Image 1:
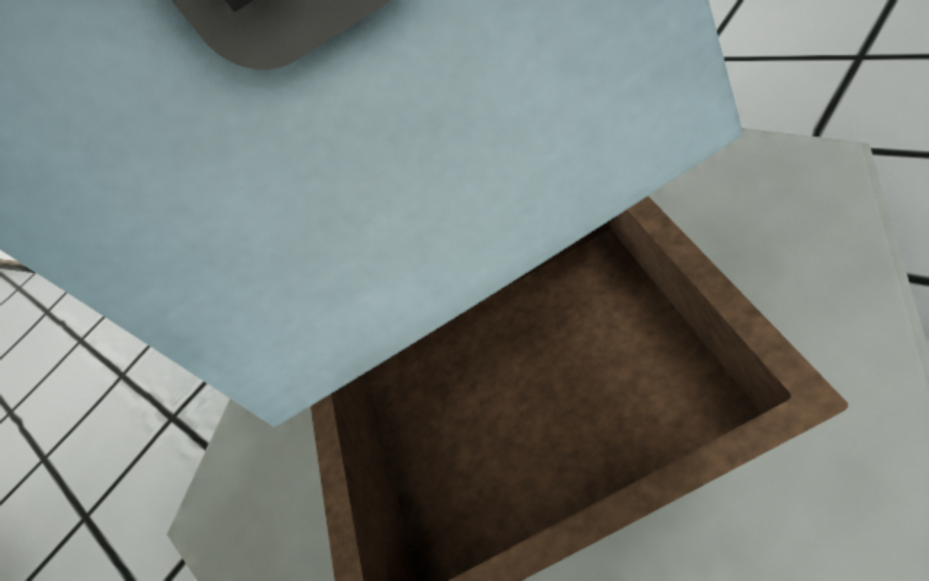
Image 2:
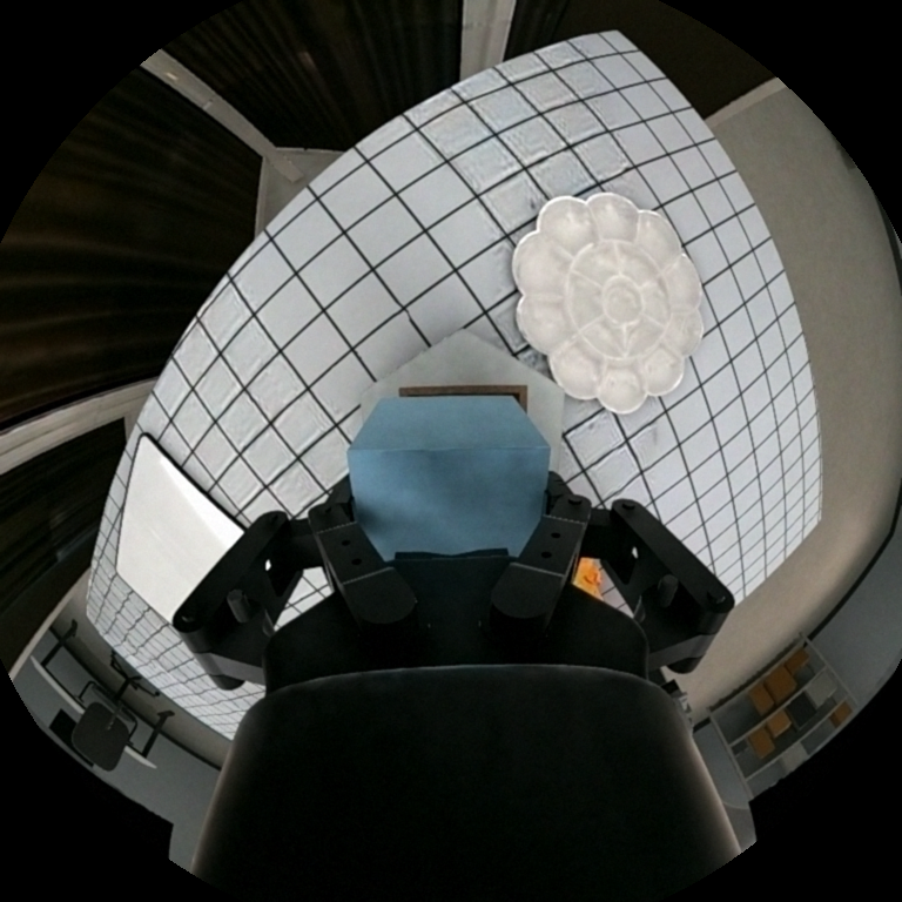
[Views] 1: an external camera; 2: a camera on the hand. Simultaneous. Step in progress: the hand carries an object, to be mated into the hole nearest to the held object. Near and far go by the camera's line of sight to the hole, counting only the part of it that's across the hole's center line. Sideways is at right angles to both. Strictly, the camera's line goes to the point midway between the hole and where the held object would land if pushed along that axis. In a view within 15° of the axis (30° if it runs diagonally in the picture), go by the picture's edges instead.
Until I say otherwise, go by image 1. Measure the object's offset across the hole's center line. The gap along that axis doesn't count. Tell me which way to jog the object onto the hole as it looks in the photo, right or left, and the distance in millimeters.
Left, 8.2 millimeters

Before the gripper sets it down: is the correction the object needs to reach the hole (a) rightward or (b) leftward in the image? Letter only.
b

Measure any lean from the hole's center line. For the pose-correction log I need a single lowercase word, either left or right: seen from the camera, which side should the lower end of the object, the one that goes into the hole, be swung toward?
left

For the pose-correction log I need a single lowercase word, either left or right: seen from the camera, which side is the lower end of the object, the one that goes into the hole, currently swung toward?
right

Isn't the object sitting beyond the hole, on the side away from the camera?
Yes
